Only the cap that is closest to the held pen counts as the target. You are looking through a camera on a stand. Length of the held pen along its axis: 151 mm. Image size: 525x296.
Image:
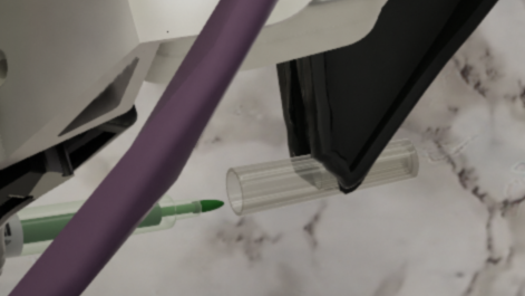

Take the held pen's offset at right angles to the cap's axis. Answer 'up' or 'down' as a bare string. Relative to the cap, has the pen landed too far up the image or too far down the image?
down
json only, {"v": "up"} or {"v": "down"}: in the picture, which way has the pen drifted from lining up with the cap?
{"v": "down"}
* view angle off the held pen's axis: 64°
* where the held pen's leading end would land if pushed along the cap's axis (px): [224, 203]
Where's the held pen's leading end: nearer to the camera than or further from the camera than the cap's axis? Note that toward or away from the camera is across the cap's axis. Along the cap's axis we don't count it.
further
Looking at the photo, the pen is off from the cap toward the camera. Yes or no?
No
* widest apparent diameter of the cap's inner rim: 40 px
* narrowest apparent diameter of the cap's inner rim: 13 px
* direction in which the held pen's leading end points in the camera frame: [0.86, -0.11, 0.50]
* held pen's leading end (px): [224, 203]
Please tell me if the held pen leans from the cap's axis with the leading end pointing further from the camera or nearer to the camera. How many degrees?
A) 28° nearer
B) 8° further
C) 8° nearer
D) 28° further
B
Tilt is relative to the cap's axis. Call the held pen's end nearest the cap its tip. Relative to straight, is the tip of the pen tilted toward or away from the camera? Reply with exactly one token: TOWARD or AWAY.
AWAY
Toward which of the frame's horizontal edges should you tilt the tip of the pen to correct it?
Toward the top edge
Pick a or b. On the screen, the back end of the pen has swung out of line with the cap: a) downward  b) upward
b
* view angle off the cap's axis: 71°
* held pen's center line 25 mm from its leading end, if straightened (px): [112, 225]
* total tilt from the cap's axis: 8°
